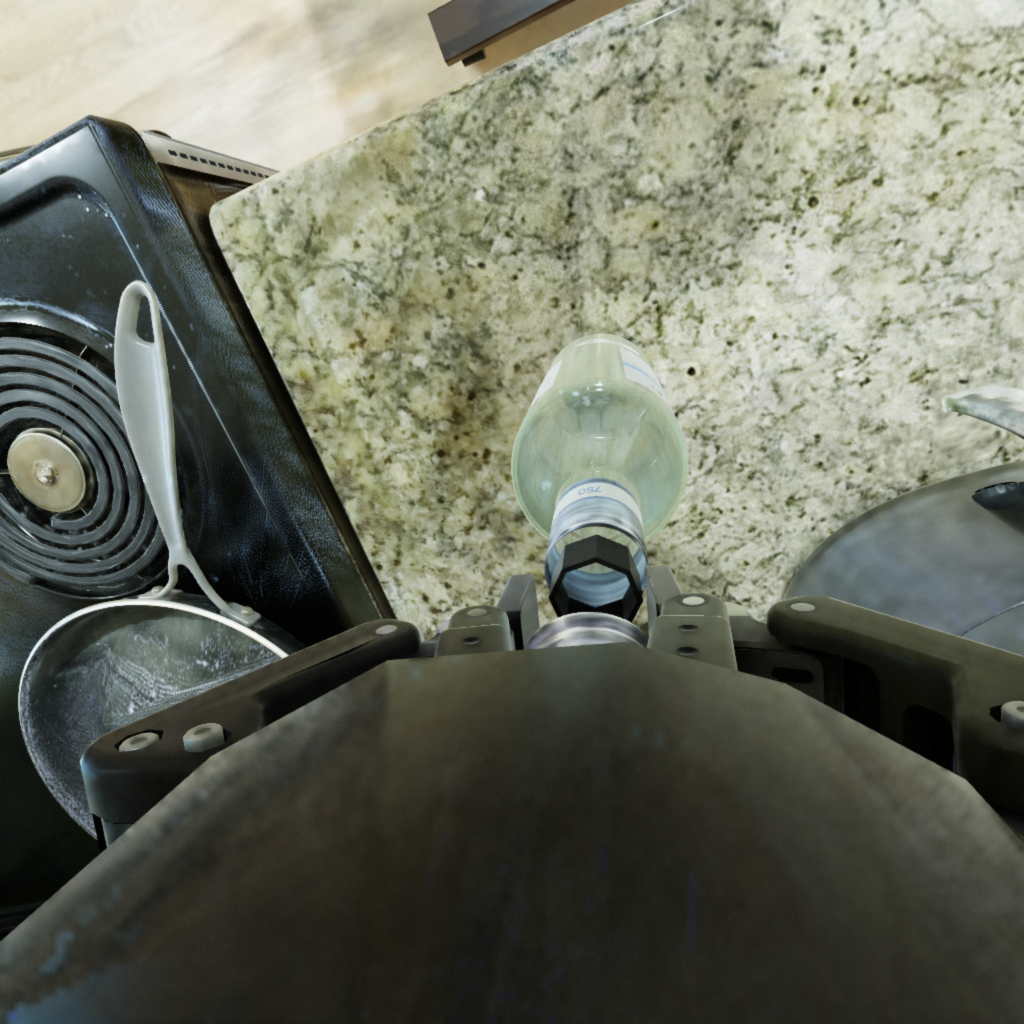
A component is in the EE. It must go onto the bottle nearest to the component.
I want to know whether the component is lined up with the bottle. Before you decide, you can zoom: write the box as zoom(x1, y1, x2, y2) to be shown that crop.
zoom(460, 540, 720, 800)
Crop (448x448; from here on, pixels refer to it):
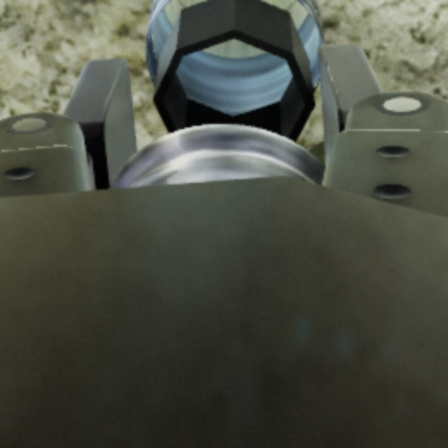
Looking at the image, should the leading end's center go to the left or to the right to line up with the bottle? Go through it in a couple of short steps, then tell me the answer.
Leading end at [224, 215], bottle at [233, 102]
Gap along the axis ≈ 32.1 mm
Pushed straight on, it lands at [227, 92]
Its miss has a component of 6.1 px to the left
Scale that way ≈ 6.67 px/mm
Offset = 6.1 / 6.67 = 0.9 mm
=> Right
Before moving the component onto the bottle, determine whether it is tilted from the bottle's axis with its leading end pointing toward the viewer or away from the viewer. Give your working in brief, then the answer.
If it were straight, the component would be seen about 34° from end-on
It's seen about 42° from end-on
Its rear end leans 42 - 34 = 8° away from the viewer, so its leading end points toward the viewer
=> Toward
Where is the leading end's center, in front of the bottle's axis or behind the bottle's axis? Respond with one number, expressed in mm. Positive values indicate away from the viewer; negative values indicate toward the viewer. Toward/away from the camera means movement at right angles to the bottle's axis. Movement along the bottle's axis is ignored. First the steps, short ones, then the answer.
Leading end at [224, 215], bottle at [233, 102]
Gap along the axis ≈ 32.1 mm
Pushed straight on, it lands at [227, 92]
Its miss has a component of 9.9 px toward the viewer
Scale that way ≈ 5.86 px/mm
Offset = 9.9 / 5.86 = 1.7 mm
=> -1.7
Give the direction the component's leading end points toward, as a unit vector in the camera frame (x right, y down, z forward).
[0.09, -0.48, 0.87]
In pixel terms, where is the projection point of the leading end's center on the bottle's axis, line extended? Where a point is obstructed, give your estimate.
[231, 227]
